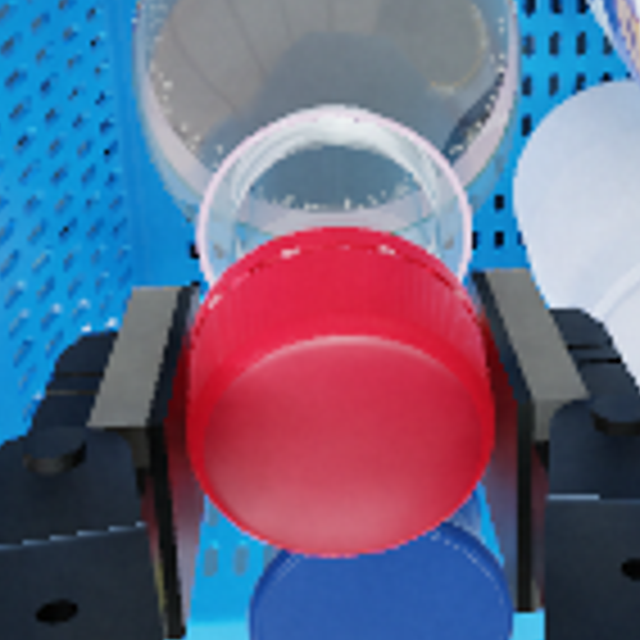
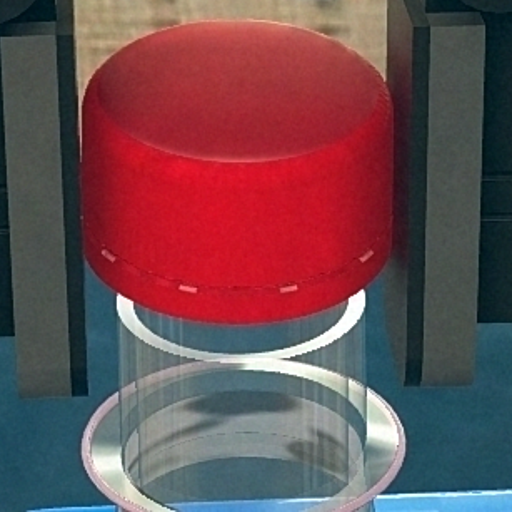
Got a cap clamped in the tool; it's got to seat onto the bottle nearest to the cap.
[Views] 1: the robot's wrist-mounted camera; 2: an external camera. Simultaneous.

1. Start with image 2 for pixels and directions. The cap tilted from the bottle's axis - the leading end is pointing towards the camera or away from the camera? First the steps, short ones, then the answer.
If it were straight, the cap would be seen about 62° from end-on
It's seen about 57° from end-on
Its back end leans 62 - 57 = 5° towards the camera, so its leading end points away from the camera
Answer: Away
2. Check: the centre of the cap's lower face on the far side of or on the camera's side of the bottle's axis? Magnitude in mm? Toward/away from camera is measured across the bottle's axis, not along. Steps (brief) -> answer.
Image 2: leading end at (236, 236), bottle at (240, 298)
Image 1: leading end at (336, 350), bottle at (339, 305)
Let g be the gap along the axis, d the offset away from image 2's camera, and s the offset to the right in image 2
s ≈ -0.3 mm
In image 2 it looks 6.1 mm out along the axis: 0.87 g + 0.49 d = 6.1
In image 1 it looks 4.7 mm out along the axis: 0.47 g - 0.88 d + 0.03 s = 4.7
Solving: g = 7.7 mm, d = -1.2 mm
Answer: Camera's side, 1.2 mm
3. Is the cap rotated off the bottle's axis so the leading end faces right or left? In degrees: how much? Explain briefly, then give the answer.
Leading end at (236, 236)
10 mm back along its center line: (237, 149)
If it were straight, that would be at (234, 145)
The difference has a component of 2.8 px right
At about 10.34 px/mm, that's 2.8 / 10.34 = 0.3 mm
Its back end leans asin(0.3 / 10) = 2° that way, so its leading end points left
Answer: Left, 2 deg
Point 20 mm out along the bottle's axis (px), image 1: (342, 401)
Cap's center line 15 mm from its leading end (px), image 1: (343, 438)
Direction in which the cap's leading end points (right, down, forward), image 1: [-0.12, -0.53, 0.84]
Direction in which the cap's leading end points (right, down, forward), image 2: [-0.01, 0.86, 0.51]
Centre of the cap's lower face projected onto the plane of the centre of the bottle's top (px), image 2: (237, 305)
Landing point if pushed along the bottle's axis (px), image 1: (335, 315)
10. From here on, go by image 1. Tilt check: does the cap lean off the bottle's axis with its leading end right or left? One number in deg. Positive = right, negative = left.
-1
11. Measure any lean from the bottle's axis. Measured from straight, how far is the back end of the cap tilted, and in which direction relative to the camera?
5°, away from the camera
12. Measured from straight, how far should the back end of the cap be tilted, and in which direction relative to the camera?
5°, toward the camera
